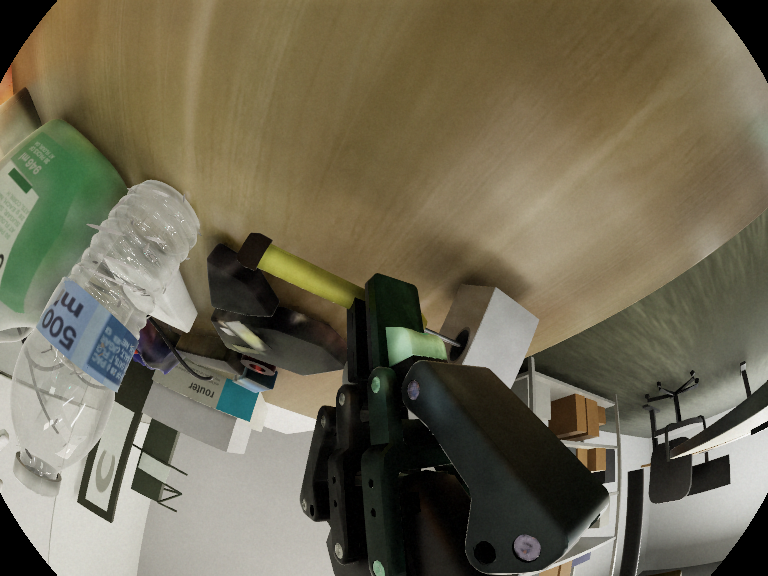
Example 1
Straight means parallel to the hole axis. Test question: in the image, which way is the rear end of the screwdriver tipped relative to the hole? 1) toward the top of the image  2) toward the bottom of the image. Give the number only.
2

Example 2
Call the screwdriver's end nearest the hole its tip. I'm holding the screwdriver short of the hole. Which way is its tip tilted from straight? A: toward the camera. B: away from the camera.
B

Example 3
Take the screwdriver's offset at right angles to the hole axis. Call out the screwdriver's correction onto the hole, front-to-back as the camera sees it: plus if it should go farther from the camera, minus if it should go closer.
+2.6 mm

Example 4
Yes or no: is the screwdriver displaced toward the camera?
Yes

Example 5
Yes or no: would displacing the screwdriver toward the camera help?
No
